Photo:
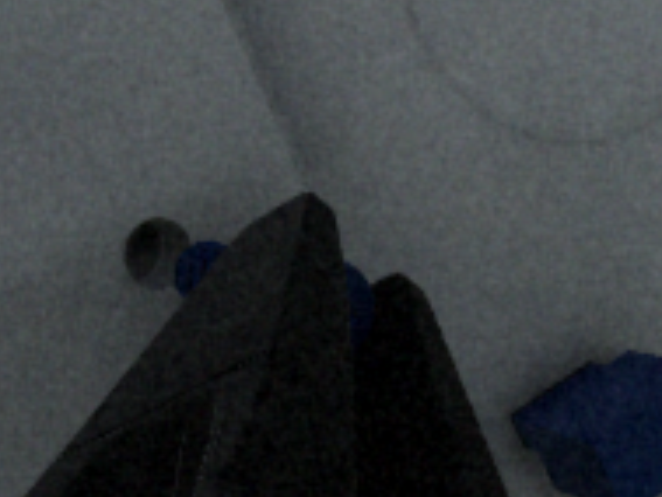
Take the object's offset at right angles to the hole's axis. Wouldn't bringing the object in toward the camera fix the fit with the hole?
Yes
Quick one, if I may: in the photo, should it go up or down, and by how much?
Up, 1 mm
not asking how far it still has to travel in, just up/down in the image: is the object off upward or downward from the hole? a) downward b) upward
a
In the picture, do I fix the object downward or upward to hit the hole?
Fix it upward in the picture.
